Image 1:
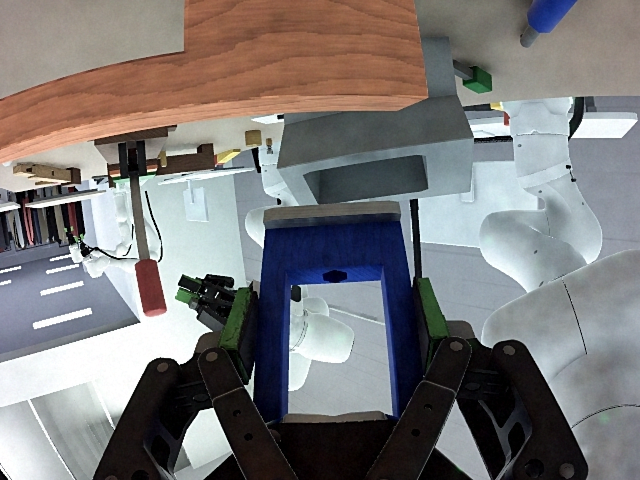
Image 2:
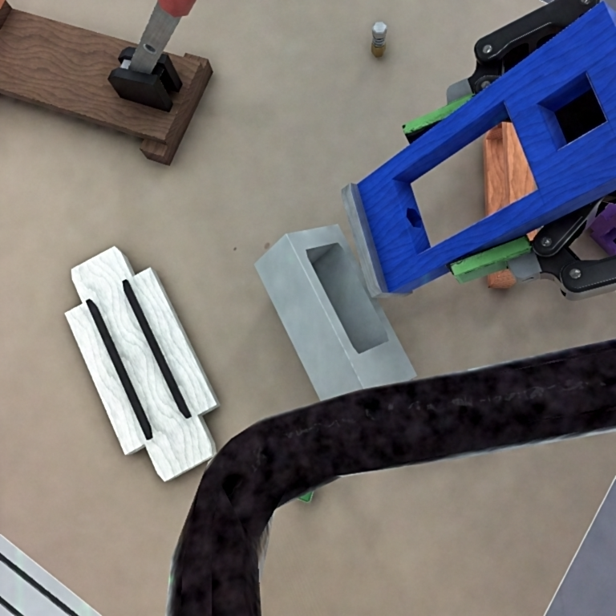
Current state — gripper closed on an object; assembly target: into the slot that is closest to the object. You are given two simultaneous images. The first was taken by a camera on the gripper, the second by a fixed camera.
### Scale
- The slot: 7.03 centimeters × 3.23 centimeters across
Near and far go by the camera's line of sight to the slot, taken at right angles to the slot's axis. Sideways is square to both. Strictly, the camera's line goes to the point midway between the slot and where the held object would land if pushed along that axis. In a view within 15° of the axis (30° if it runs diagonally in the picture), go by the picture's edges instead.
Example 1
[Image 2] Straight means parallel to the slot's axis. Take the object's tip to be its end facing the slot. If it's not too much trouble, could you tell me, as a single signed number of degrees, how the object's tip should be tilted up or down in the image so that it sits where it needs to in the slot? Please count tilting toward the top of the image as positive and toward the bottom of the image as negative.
-4.8°

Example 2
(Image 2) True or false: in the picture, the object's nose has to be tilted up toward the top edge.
False

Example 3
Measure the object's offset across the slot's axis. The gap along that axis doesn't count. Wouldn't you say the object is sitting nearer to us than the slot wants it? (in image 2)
No

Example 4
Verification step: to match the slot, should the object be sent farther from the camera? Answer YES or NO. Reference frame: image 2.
NO

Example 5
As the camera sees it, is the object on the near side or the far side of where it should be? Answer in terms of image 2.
the far side

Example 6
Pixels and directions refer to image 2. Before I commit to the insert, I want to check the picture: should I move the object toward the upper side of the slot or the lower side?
Move it toward the lower side in the picture.

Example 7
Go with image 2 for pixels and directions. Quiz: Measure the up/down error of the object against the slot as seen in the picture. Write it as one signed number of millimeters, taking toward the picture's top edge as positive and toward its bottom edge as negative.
+16.5 mm

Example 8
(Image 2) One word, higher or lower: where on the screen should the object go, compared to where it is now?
lower

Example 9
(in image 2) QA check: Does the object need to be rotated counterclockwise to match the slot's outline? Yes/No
Yes

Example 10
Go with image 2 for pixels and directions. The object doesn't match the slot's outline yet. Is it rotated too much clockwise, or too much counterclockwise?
It's rotated too much clockwise.

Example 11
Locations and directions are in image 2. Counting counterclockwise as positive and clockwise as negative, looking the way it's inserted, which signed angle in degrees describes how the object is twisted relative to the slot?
-12.7°
